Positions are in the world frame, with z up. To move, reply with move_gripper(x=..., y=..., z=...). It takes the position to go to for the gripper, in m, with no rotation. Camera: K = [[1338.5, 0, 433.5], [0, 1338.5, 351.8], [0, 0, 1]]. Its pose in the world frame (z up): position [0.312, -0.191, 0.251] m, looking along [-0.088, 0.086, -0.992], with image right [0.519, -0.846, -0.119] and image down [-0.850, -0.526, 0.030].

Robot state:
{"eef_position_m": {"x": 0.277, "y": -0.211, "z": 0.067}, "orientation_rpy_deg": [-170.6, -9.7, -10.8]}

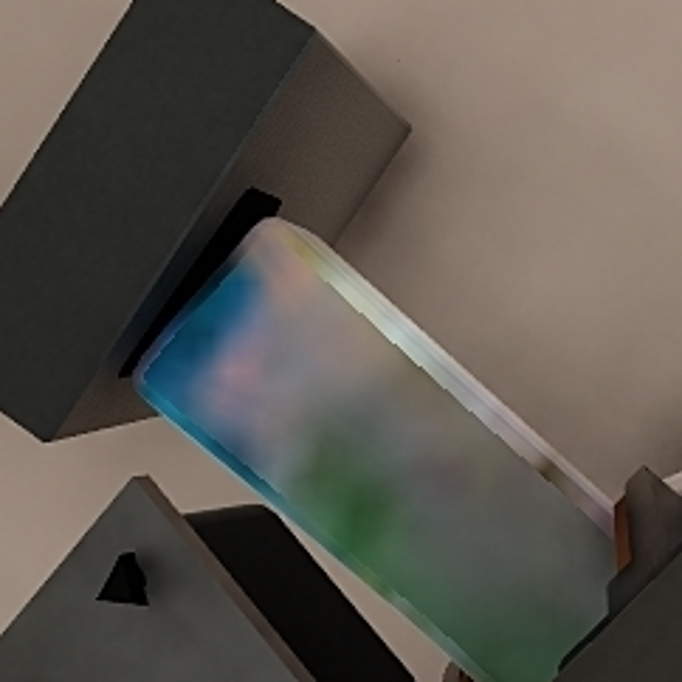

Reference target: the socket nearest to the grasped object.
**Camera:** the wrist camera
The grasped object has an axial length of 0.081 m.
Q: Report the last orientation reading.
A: [-170.6, -9.7, -10.8]
